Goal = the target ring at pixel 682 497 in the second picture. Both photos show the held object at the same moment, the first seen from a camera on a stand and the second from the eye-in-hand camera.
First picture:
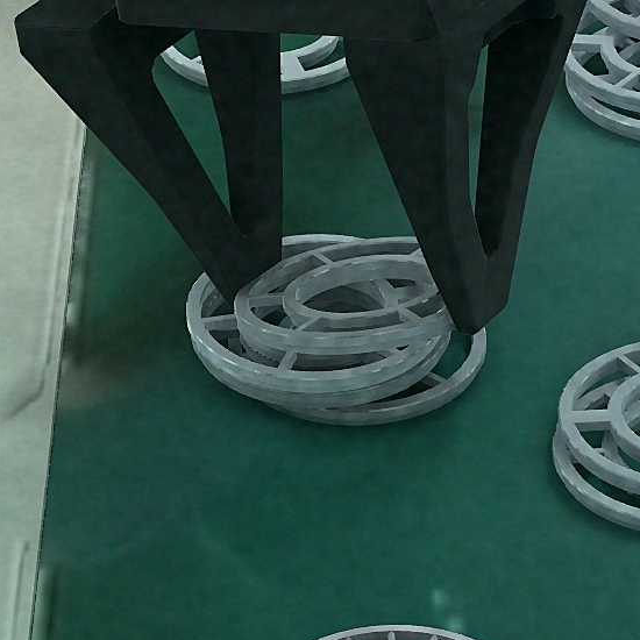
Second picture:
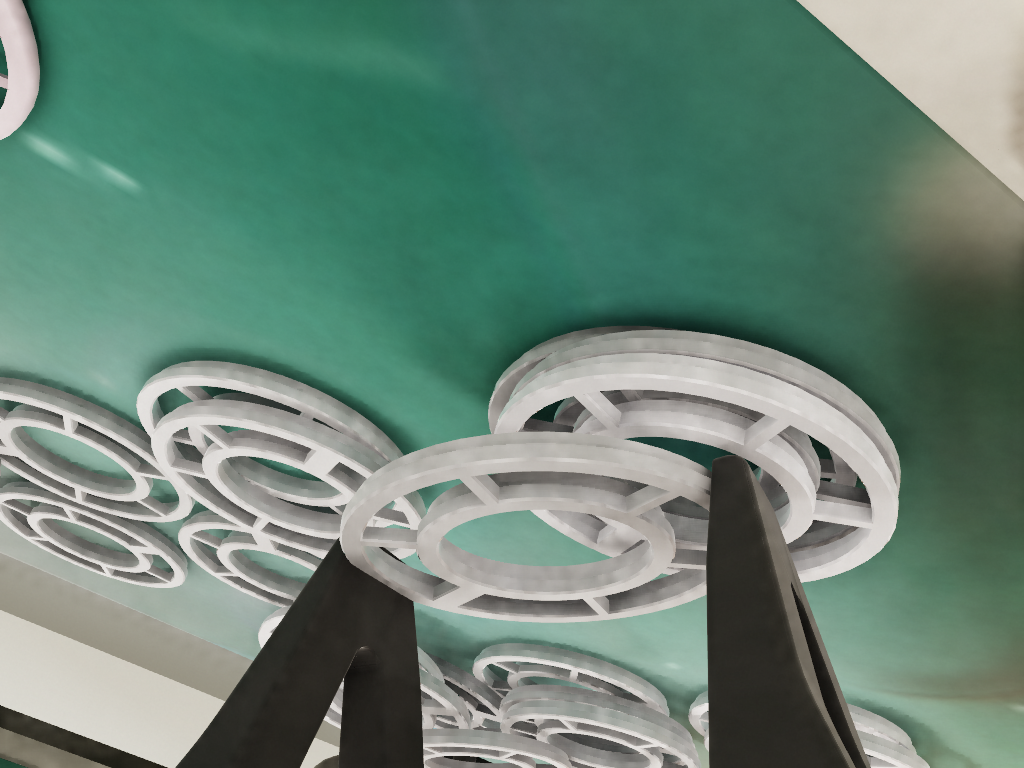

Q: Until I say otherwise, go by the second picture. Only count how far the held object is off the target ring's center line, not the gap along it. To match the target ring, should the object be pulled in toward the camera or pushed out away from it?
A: Pulled in

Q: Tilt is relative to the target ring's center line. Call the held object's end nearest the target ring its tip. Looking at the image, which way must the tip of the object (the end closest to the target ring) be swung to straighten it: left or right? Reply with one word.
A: right

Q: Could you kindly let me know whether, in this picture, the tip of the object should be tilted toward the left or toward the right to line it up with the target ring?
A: The tip should be tilted toward the right.

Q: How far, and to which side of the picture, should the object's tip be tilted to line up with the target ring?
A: 14° to the right

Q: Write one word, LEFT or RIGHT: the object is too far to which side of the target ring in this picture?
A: LEFT
